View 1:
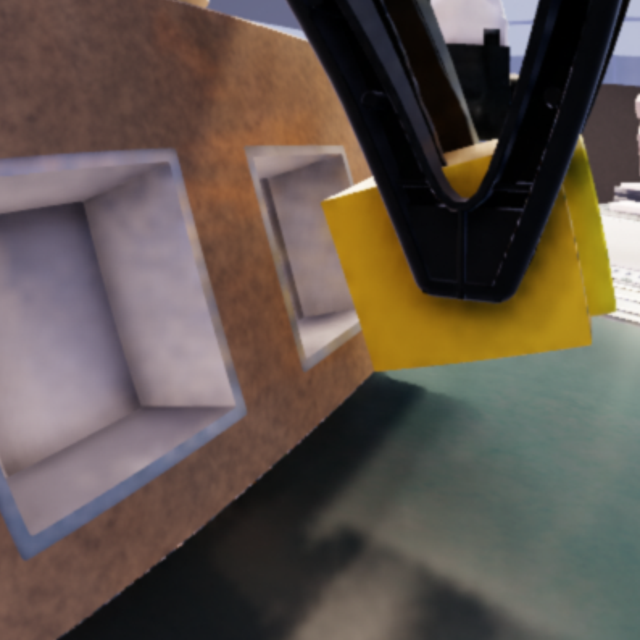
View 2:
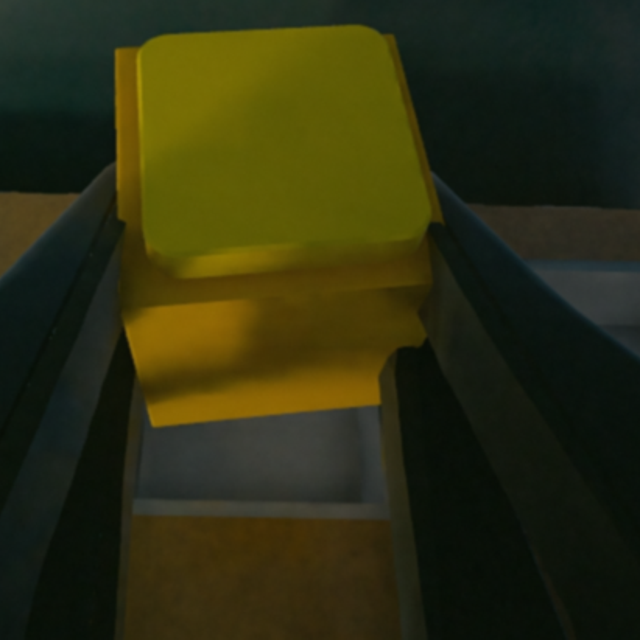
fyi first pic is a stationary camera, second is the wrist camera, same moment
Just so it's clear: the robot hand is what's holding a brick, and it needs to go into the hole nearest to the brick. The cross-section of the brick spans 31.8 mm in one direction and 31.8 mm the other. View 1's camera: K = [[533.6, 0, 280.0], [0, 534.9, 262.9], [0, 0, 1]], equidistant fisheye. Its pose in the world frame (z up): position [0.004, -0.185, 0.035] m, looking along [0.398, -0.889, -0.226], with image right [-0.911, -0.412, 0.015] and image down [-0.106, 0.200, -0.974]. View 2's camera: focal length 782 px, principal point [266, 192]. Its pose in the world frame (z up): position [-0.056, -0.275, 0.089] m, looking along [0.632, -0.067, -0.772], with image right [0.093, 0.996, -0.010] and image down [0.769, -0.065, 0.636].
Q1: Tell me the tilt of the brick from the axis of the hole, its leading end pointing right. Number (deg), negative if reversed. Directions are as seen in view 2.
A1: -1
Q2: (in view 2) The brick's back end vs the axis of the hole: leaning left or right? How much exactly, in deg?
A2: right, 1°
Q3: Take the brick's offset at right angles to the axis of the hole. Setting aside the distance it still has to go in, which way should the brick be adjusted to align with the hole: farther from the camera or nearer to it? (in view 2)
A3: Nearer
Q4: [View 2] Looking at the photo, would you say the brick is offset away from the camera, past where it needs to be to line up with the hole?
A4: Yes
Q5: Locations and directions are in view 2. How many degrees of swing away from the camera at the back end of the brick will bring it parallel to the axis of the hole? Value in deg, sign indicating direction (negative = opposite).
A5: 0
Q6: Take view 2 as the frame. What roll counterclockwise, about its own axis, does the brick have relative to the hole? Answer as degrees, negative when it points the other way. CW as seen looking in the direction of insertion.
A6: 7
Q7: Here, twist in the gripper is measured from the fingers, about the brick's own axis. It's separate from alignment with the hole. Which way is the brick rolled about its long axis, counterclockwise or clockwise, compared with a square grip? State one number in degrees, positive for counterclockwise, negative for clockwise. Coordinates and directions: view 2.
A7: 7
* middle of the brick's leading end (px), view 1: [380, 261]
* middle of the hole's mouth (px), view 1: [327, 242]
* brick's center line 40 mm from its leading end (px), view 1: [583, 218]
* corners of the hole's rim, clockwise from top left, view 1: [253, 156], [342, 153], [380, 305], [306, 358]
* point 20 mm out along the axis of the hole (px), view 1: [417, 221]
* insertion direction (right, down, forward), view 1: [-0.81, 0.18, 0.55]
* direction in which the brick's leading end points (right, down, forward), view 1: [-0.80, 0.18, 0.57]
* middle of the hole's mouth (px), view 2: [253, 372]
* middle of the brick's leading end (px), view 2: [259, 306]
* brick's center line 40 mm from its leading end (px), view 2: [274, 146]
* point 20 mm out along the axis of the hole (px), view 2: [256, 319]
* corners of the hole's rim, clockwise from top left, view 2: [143, 259], [369, 265], [384, 504], [116, 498]
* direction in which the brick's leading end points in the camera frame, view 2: [-0.05, 0.53, 0.85]
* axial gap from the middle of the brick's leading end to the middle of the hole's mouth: 10.6 mm
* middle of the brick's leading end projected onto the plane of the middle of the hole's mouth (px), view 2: [257, 334]
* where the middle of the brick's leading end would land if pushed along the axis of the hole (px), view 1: [333, 271]
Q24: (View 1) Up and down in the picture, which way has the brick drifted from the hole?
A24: Down
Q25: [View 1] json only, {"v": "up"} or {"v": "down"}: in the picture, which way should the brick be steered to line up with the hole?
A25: {"v": "up"}
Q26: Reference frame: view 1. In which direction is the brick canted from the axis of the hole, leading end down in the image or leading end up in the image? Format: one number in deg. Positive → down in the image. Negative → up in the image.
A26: 0
